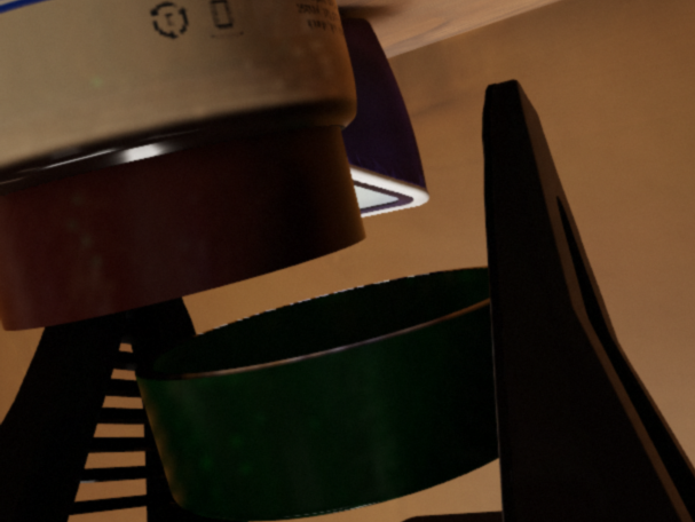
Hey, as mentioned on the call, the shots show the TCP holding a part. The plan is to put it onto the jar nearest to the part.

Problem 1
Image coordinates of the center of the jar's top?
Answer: (192, 277)

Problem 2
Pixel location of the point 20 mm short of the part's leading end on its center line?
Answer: (363, 429)

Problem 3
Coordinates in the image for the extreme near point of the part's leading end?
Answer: (364, 343)

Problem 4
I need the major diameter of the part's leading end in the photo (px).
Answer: 412 px

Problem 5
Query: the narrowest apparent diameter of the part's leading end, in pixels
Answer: 58 px

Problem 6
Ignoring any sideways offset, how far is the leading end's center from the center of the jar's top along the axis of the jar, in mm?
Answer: 11.0 mm

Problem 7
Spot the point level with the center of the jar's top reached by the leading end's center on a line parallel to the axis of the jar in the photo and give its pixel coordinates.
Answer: (319, 248)

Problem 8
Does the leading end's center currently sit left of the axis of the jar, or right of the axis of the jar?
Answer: right

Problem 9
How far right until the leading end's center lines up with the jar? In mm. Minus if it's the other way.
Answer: -21.1

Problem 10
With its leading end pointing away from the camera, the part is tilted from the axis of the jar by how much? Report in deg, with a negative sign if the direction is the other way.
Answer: 1

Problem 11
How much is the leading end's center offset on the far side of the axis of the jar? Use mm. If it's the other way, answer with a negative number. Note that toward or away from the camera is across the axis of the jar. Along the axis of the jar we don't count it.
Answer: -4.9

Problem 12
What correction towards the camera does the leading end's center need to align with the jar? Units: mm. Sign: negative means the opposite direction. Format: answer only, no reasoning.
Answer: -4.9
